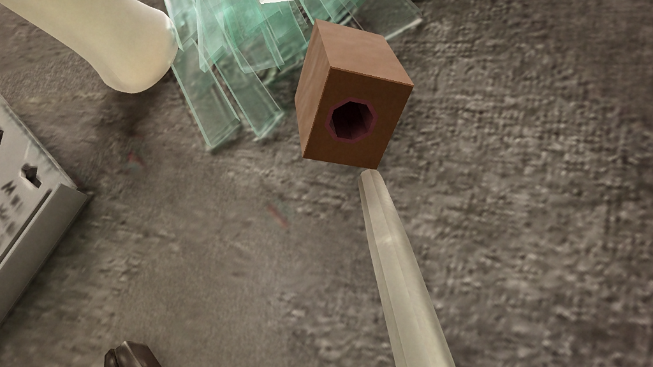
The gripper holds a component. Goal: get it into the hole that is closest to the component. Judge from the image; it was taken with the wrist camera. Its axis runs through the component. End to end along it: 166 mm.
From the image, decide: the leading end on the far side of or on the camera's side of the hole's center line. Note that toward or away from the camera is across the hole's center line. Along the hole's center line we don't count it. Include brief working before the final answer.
Leading end at [369, 176], hole at [351, 121]
Gap along the axis ≈ 28.1 mm
Pushed straight in, it lands at [353, 127]
Its miss has a component of 6.4 px away from the camera
Scale that way ≈ 2.38 px/mm
Offset = 6.4 / 2.38 = 2.7 mm
Answer: Far side
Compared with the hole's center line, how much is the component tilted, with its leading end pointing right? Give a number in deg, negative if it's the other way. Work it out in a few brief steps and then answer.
Leading end at [369, 176]
50 mm back along its center line: [412, 324]
If it were straight, that would be at [417, 324]
The difference has a component of 4.4 px left
At about 4.78 px/mm, that's 4.4 / 4.78 = 0.9 mm
Its rear end leans asin(0.9 / 50) = 1° that way, so its leading end points right
Answer: 1
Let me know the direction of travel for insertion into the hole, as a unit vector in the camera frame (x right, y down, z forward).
[-0.12, -0.64, 0.76]
